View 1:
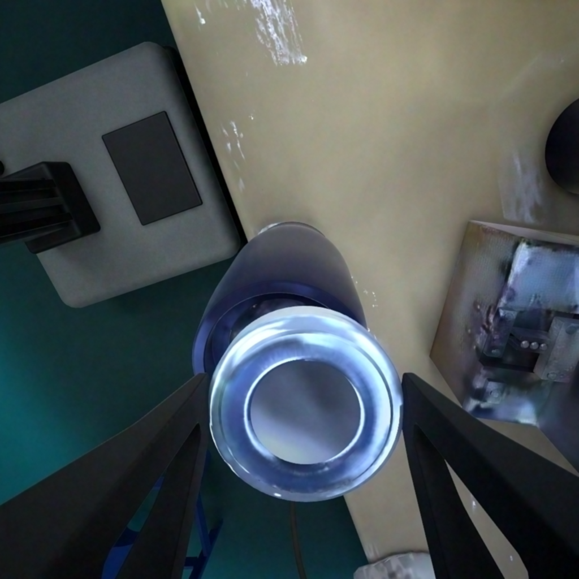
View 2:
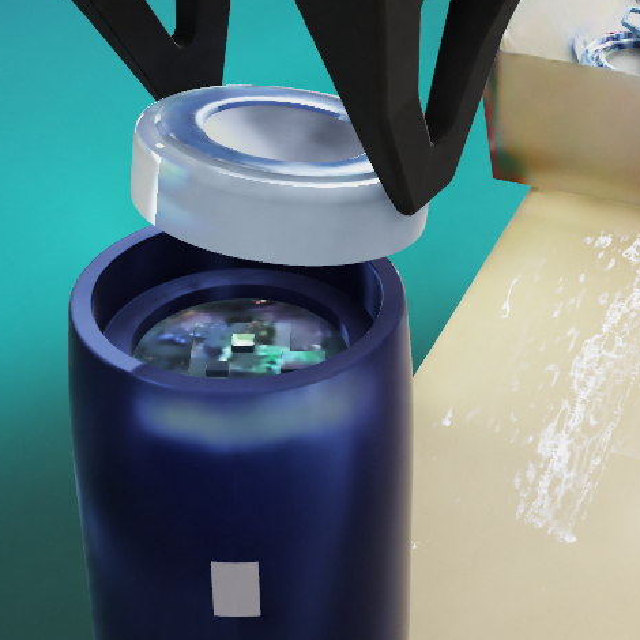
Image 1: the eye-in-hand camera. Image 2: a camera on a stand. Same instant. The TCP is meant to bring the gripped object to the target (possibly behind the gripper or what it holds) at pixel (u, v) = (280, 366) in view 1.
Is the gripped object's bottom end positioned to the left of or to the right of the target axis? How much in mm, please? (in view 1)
9.1 mm right

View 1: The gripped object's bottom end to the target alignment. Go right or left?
left

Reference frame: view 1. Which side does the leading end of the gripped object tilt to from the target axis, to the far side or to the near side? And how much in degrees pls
10° to the far side

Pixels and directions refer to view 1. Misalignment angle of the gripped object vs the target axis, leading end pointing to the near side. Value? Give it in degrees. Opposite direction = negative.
-10

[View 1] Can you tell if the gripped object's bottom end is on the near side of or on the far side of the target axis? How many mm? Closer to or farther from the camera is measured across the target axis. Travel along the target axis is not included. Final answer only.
4.0 mm to the near side
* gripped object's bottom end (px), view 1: [304, 393]
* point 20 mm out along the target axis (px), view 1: [277, 395]
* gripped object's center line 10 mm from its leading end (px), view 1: [304, 406]
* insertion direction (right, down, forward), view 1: [0.04, -0.31, 0.95]
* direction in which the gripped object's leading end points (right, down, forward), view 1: [0.02, -0.14, 0.99]
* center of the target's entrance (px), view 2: [238, 292]
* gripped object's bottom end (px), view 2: [279, 201]
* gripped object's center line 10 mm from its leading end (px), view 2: [284, 154]
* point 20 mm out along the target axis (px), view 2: [234, 210]
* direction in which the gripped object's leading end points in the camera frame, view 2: [-0.12, 0.87, 0.47]
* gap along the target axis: 24.1 mm
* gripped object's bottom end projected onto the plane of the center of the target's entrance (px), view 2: [281, 300]
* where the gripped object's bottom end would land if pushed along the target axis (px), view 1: [304, 358]

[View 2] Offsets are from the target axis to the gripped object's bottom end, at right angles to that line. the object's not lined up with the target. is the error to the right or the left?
to the right

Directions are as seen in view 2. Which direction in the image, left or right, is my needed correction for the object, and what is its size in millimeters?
Left, 9.2 mm

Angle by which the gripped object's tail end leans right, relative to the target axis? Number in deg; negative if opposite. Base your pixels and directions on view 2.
7

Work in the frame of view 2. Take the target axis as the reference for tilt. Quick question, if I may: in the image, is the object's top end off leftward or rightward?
It is off 7° rightward.
